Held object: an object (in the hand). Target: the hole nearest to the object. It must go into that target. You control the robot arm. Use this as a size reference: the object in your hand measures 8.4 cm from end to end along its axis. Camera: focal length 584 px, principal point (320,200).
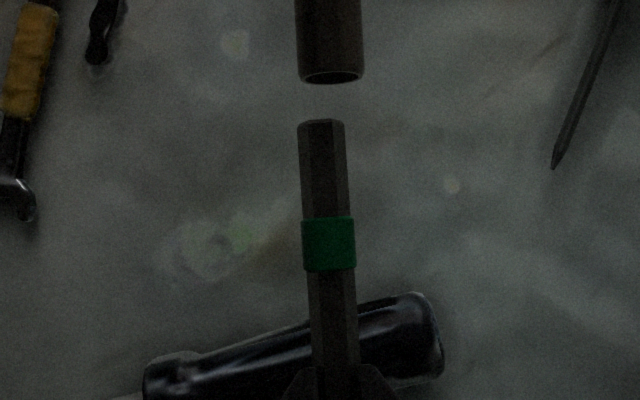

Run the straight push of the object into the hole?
Not yet. Move the object 2.6 mm to the right and 5.3 mm nearer to the camera. Then push it straight in.
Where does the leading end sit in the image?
(320,122)
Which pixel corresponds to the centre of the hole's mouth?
(331,78)
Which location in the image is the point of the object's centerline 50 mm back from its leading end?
(338,382)
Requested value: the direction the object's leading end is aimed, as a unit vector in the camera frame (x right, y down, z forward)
[-0.07, -1.00, 0.03]
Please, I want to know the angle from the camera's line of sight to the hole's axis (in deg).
78°
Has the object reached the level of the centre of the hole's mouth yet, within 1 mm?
No
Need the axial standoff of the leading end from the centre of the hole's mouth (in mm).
7.2 mm
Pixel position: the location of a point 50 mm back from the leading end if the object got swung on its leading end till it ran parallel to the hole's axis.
(334,381)
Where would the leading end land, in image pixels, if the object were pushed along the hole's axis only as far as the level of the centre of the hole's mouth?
(318,85)
